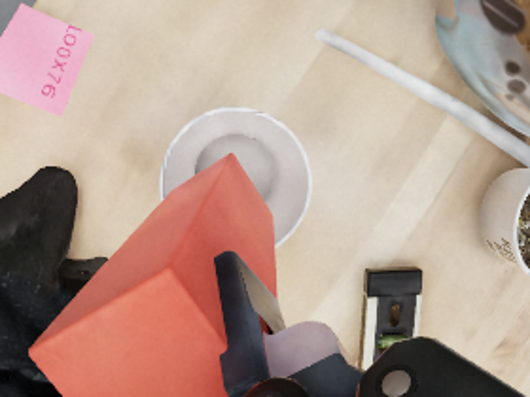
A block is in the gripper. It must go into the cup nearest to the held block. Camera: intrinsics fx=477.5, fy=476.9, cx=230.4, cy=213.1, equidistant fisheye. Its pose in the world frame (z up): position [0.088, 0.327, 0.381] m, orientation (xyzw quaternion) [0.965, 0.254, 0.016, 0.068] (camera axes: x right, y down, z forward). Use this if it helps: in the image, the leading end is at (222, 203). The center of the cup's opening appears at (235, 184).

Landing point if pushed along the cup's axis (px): (223, 199)

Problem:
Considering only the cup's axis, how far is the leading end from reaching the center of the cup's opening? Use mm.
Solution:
Can't tell exactly from nearly end-on: probably 12 to 38 mm. A look from the side would help.
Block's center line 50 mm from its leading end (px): (210, 233)
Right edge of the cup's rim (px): (308, 184)
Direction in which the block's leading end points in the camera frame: [0.07, -0.25, 0.97]

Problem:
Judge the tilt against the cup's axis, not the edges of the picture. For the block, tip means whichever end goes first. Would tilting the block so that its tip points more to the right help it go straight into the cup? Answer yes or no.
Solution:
no

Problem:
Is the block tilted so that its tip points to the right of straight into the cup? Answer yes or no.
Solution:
yes
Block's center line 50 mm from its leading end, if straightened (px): (219, 218)
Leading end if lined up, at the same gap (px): (235, 186)

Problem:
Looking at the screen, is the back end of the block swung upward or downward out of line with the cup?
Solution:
downward

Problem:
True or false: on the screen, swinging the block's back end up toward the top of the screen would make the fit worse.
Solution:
False

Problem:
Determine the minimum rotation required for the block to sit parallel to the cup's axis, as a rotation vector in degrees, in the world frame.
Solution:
[-8, 0, 0]

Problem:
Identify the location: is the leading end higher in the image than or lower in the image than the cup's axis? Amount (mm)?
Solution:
Lower, 7.8 mm

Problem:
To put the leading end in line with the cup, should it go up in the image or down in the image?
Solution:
Up

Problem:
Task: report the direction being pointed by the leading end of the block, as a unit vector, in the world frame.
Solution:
[0.00, 0.13, -0.99]
